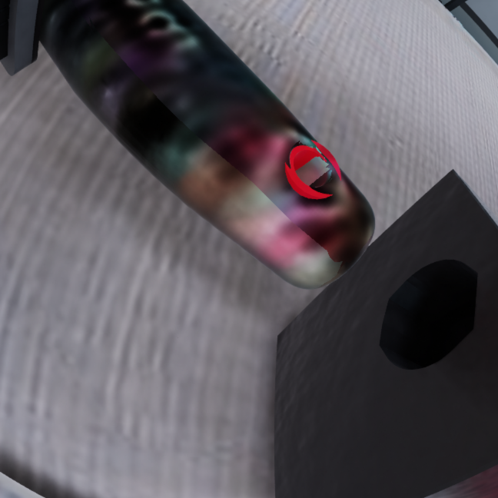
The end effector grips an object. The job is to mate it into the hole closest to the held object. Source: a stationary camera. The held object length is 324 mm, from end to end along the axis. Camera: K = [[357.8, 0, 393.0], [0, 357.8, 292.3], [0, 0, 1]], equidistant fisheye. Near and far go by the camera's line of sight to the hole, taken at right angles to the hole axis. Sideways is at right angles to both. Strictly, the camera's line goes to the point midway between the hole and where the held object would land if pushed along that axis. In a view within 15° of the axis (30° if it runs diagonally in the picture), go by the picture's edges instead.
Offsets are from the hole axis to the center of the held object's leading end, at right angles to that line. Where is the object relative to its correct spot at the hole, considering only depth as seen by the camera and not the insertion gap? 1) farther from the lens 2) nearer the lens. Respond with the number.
1
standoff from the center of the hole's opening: 18.6 mm

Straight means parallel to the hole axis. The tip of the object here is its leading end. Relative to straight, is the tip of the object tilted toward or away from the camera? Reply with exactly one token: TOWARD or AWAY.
TOWARD
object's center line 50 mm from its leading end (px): (186, 116)

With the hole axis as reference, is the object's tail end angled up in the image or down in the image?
up
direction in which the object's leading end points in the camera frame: [0.68, 0.58, 0.45]
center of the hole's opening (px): (425, 311)
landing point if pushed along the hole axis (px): (403, 293)
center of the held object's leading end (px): (350, 258)
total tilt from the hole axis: 11°
